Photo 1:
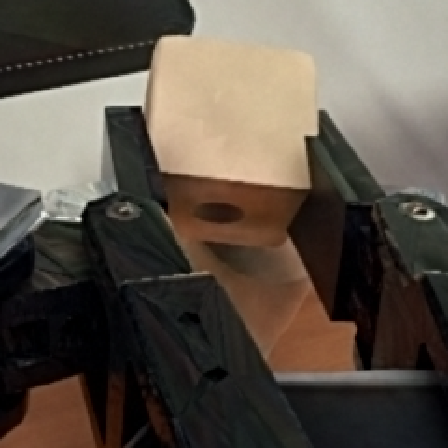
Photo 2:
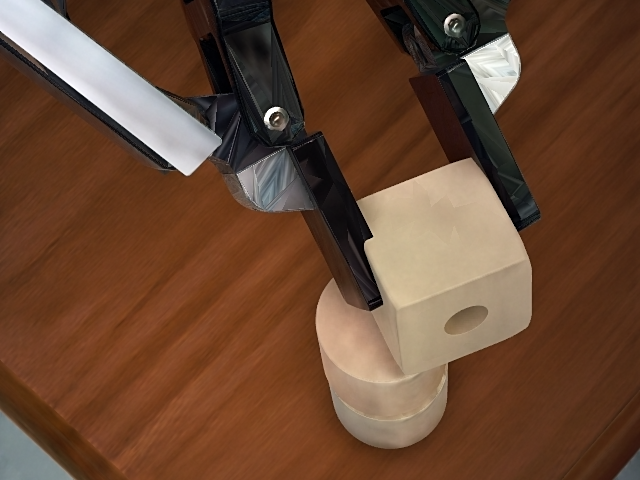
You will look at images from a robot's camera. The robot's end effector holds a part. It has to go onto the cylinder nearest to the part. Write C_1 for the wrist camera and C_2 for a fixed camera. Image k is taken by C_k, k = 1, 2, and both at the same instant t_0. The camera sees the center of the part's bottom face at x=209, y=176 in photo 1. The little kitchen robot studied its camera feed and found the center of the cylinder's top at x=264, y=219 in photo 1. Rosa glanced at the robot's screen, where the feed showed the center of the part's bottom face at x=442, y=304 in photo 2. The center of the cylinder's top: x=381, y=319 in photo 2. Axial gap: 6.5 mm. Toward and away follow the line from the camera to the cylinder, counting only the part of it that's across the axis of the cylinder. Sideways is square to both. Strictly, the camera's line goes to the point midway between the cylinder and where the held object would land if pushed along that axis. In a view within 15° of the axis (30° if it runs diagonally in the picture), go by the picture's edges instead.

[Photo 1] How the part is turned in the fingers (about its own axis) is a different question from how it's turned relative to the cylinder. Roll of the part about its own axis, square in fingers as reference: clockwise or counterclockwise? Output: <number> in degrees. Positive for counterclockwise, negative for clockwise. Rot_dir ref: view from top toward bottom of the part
-8

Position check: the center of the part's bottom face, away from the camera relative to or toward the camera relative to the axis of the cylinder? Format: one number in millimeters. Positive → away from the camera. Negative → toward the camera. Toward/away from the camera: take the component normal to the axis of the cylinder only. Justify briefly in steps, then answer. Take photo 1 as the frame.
Photo 1: bottom at x=209, y=176, cylinder at x=264, y=219
Photo 2: bottom at x=442, y=304, cylinder at x=381, y=319
Let g be the gap along the axis, d the offset away from photo 1's camera, and s the offset to the right in photo 1
s ≈ -13.3 mm
In photo 1 it looks 3.4 mm out along the axis: 0.6 g + 0.79 d + 0.05 s = 3.4
In photo 2 it looks 2.7 mm out along the axis: 0.29 g - 0.95 d - 0.06 s = 2.7
Solving: g = 6.7 mm, d = 0.0 mm
Answer: 0.0

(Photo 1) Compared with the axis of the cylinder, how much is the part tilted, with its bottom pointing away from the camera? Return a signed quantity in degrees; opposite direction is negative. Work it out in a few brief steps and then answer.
Bottom at x=209, y=176
20 mm back along its center line: x=226, y=132
If it were straight, that would be at x=229, y=112
The difference has a component of 18.2 px toward the camera
At about 4.0 px/mm, that's 18.2 / 4.0 = 4.6 mm
Its top leans asin(4.6 / 20) = 13° that way, so its bottom points away from the camera
Answer: 13
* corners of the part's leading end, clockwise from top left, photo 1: x=142, y=106, x=282, y=124, x=281, y=251, x=130, y=232
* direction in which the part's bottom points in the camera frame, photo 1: [-0.06, 0.53, 0.85]
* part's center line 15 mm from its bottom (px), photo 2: x=439, y=268
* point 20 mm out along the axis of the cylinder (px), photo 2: x=380, y=291
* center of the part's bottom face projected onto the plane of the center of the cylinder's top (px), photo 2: x=441, y=313
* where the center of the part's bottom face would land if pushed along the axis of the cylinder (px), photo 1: x=203, y=194

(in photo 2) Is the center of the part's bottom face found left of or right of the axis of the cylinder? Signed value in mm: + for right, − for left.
13.2

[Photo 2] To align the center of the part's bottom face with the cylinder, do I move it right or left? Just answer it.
left

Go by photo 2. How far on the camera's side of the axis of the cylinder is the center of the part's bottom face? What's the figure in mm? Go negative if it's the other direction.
-1.6

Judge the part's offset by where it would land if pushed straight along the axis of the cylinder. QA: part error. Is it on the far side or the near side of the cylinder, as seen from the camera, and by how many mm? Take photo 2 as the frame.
Far side, 1.6 mm
